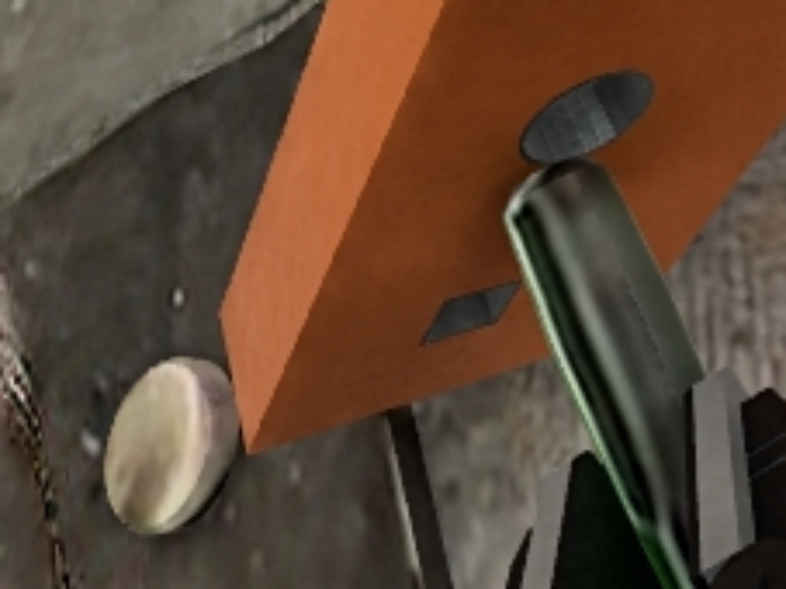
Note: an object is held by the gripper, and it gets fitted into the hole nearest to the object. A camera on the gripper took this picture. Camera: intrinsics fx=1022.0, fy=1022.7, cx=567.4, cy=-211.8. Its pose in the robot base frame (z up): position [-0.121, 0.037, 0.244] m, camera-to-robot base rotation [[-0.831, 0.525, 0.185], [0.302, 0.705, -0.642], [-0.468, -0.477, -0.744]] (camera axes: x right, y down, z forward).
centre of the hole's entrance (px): (587, 119)
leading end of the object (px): (547, 176)
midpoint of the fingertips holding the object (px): (675, 507)
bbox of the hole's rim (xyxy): [523, 74, 649, 161]
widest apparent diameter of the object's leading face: 100 px
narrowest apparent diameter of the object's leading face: 21 px
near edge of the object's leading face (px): (541, 167)
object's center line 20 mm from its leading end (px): (600, 294)
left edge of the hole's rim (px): (525, 152)
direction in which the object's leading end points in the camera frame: [-0.43, -0.75, 0.50]
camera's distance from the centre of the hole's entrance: 18.3 cm
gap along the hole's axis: 3 mm
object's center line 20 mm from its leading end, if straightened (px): (598, 289)
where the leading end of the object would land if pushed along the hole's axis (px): (539, 158)

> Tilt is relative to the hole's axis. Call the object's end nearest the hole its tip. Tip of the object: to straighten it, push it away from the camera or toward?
Away

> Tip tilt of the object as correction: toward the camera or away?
As correction, the tip should be tilted 12.0° away from the camera.

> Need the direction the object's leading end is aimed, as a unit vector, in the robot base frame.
[0.05, -0.98, 0.19]

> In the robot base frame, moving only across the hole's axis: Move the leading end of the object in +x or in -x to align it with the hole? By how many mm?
11 mm -x

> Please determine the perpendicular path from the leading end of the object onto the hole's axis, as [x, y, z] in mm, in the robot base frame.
[-11.2, -1.5, 1.2]

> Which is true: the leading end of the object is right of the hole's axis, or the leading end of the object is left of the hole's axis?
left

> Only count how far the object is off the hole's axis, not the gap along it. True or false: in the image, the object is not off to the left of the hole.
False
